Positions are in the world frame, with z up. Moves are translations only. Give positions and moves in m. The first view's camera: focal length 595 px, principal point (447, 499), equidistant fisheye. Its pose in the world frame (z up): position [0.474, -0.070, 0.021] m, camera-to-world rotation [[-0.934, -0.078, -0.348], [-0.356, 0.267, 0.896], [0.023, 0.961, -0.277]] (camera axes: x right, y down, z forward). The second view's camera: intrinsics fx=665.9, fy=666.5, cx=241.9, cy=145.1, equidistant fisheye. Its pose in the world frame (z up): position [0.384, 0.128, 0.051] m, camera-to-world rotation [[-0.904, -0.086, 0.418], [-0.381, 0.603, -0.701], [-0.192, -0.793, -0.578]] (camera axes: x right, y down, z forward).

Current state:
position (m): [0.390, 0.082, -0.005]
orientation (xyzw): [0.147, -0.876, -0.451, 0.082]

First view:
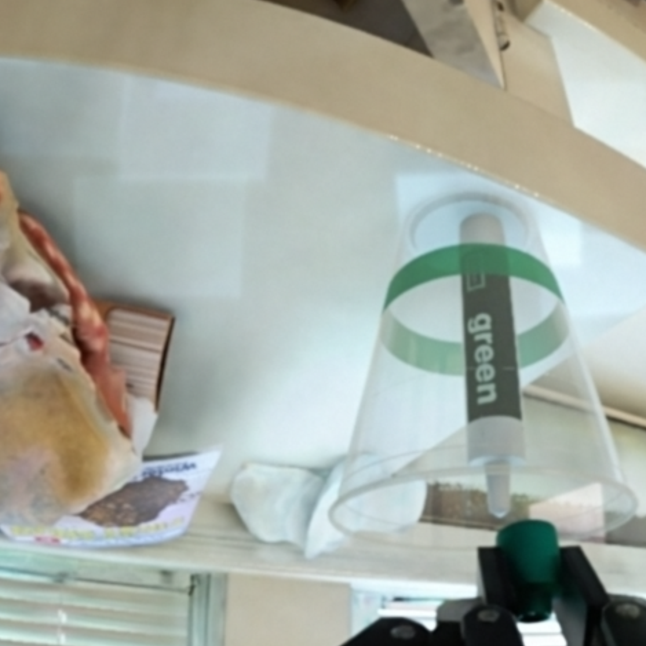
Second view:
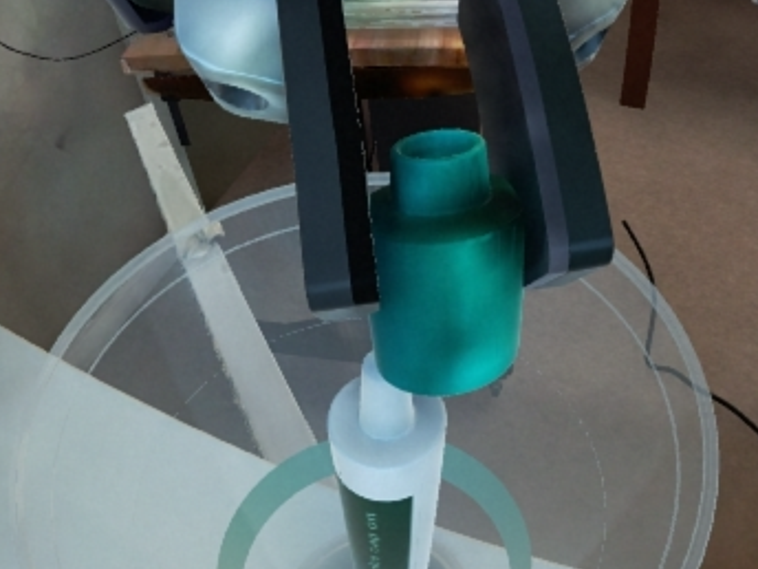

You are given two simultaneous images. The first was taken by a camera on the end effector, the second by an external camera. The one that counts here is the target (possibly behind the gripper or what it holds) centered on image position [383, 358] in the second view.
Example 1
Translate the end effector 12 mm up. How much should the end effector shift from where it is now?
[0.000, 0.000, 0.012]
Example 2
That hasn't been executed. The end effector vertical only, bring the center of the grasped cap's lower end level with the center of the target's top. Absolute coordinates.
[0.390, 0.082, -0.010]
